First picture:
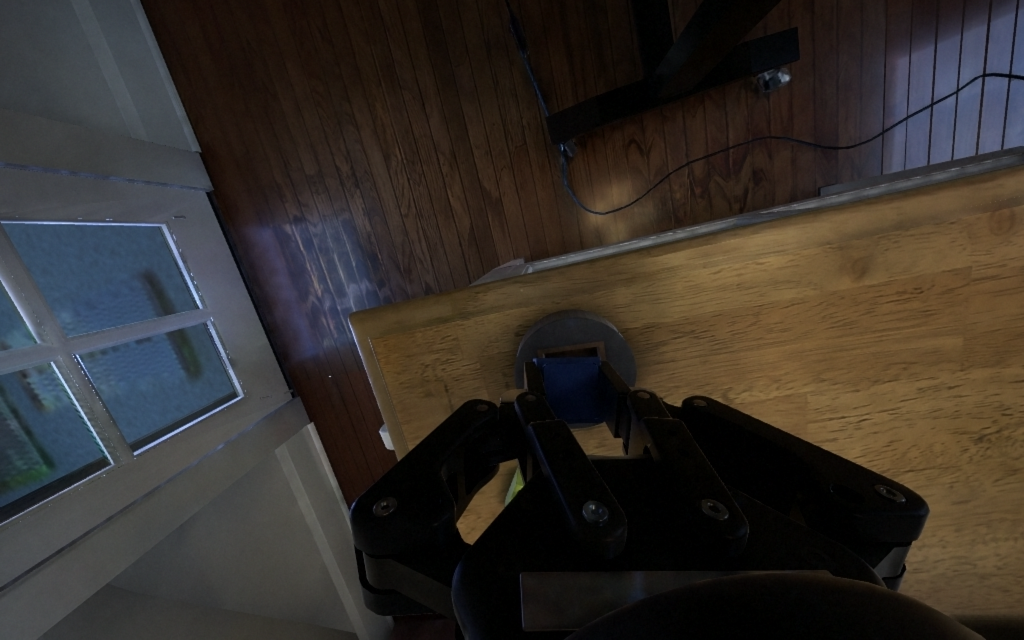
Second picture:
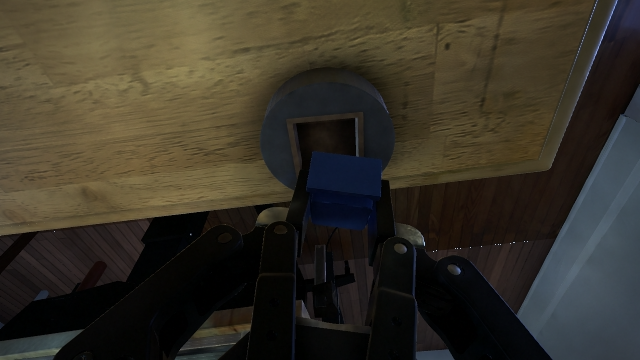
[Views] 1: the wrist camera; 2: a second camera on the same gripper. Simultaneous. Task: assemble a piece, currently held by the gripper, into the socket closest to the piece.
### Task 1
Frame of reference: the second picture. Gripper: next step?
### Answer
Tilt the piece's rear end 11 deg to the right and 20 deg toward the viewer, pivoting on its leading end. Twist it 8 deg anticlockwise, as seen from its rear end. Shift the piece 7.4 mm to the left and 3.4 mm toward the viewer. Then guide it straight in.
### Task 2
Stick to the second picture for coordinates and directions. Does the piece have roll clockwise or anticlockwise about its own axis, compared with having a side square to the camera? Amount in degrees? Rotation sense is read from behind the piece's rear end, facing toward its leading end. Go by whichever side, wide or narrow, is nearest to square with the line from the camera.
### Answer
clockwise, 2 deg
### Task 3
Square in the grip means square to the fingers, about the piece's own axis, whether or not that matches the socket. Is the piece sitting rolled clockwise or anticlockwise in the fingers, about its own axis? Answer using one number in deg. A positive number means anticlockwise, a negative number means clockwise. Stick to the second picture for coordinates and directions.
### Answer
1
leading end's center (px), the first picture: (562, 386)
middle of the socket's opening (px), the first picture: (574, 376)
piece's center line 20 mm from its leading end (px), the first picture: (570, 390)
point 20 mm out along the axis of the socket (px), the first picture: (577, 391)
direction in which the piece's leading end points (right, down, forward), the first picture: [-0.02, 0.12, 0.99]
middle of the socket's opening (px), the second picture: (327, 148)
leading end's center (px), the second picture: (344, 173)
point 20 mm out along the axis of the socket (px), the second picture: (328, 170)
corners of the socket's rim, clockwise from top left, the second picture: (292, 123), (357, 117), (358, 170), (301, 174)
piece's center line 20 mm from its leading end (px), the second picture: (340, 209)
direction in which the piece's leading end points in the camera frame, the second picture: [0.13, -0.86, 0.50]
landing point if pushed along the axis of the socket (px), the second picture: (341, 151)
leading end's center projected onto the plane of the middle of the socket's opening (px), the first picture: (561, 372)
